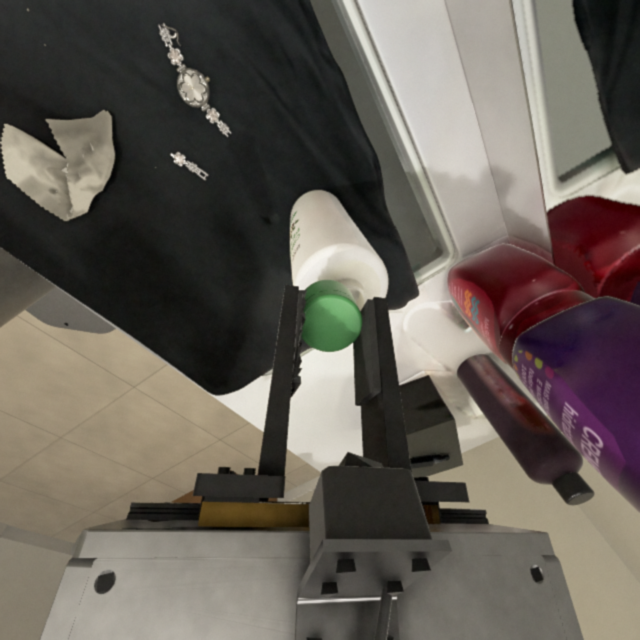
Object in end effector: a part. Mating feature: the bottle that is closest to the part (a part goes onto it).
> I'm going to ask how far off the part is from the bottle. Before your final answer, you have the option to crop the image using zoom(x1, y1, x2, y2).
zoom(230, 220, 390, 380)
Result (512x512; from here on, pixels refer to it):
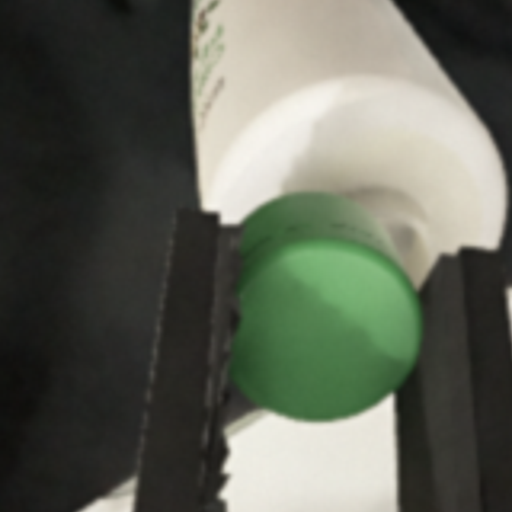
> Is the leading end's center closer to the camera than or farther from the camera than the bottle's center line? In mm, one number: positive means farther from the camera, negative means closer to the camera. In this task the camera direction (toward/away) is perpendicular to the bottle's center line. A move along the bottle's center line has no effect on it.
-13
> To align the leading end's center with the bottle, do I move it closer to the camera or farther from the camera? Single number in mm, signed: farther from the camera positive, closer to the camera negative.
+13
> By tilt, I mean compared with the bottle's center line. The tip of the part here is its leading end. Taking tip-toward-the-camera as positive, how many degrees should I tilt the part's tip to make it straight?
8.8 degrees
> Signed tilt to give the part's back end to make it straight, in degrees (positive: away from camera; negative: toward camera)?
+8.8°
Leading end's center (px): (307, 276)
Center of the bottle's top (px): (375, 267)
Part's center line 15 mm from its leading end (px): (316, 310)
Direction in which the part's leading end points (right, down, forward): [-0.07, -0.42, 0.90]
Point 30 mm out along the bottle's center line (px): (409, 353)
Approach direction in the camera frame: [-0.12, -0.55, 0.83]
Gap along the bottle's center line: 17 mm
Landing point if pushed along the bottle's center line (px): (296, 232)
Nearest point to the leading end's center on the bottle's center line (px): (393, 312)
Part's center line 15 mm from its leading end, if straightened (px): (320, 322)
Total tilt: 8.8°
